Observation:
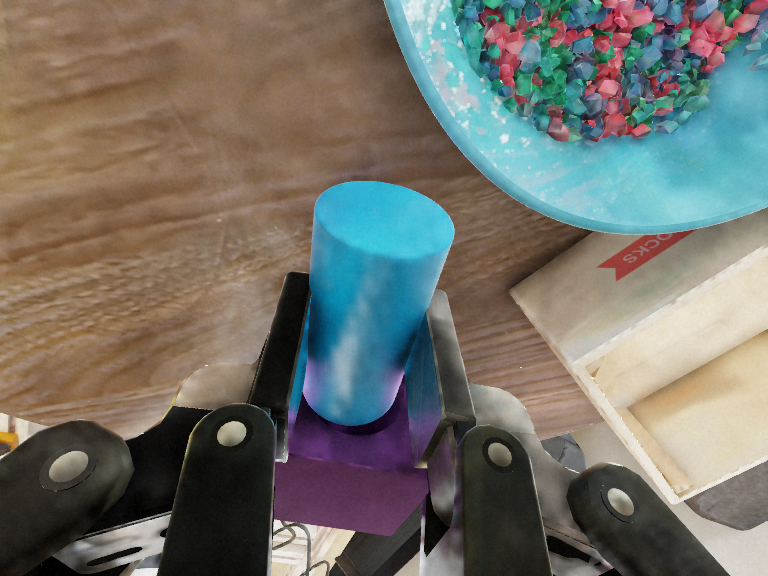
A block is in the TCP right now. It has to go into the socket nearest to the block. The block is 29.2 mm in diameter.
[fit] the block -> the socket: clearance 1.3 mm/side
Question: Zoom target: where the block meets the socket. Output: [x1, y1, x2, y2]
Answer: [140, 80, 550, 490]
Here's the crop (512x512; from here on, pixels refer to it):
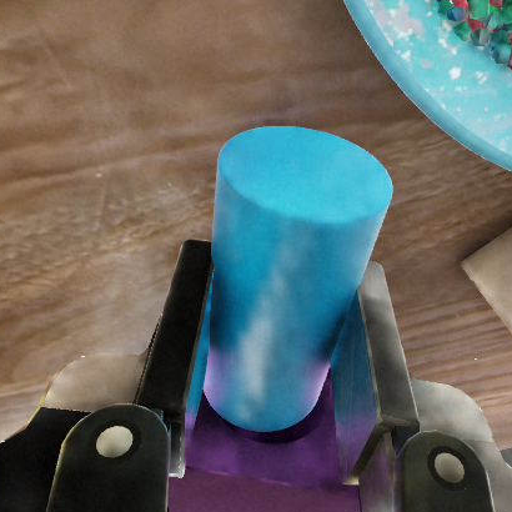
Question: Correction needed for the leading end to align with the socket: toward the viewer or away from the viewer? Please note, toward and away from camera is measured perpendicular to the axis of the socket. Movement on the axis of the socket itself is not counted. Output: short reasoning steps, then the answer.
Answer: Leading end at (262, 377), socket at (270, 383)
Gap along the axis ≈ 4.5 mm
Pushed straight in, it lands at (258, 387)
Its miss has a component of 7.3 px toward the viewer
Scale that way ≈ 3.39 px/mm
Offset = 7.3 / 3.39 = 2.2 mm
Final answer: away
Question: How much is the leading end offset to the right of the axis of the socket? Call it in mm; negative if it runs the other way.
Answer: -2.5
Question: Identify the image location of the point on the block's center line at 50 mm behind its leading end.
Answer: (297, 214)
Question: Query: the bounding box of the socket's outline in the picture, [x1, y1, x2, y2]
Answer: [207, 334, 330, 443]
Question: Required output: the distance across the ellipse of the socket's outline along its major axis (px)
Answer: 125 px
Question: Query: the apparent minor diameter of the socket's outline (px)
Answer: 107 px
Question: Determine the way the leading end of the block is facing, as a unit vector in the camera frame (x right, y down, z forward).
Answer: [-0.18, 0.74, 0.64]
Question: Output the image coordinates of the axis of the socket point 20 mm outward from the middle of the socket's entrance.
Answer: (287, 335)
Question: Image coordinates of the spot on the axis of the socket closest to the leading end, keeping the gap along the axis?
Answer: (273, 373)
